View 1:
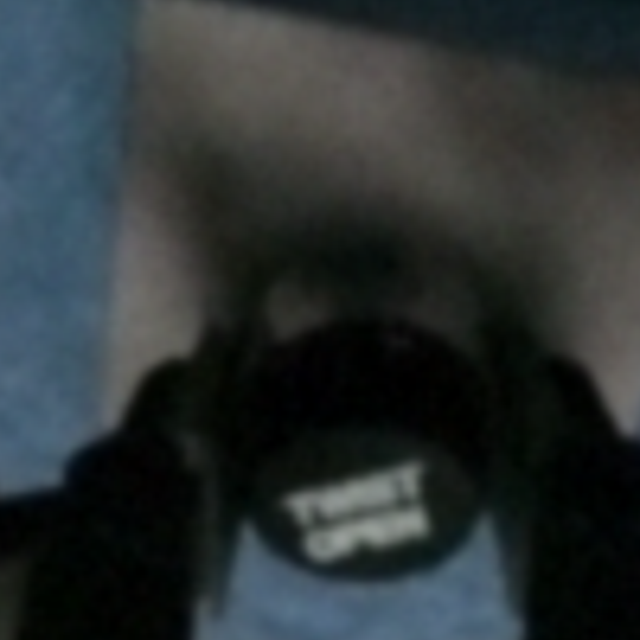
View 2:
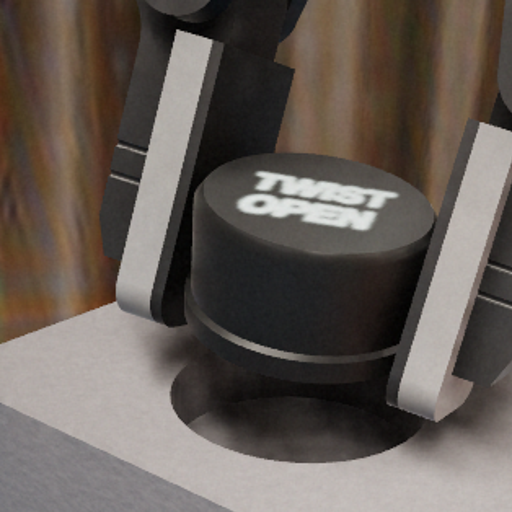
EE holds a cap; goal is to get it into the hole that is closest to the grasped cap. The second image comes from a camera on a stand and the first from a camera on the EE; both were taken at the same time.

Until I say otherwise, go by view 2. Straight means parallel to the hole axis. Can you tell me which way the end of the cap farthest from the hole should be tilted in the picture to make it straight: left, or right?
Left

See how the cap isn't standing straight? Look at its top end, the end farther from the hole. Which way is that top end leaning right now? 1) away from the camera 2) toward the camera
2

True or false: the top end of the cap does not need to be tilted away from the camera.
False
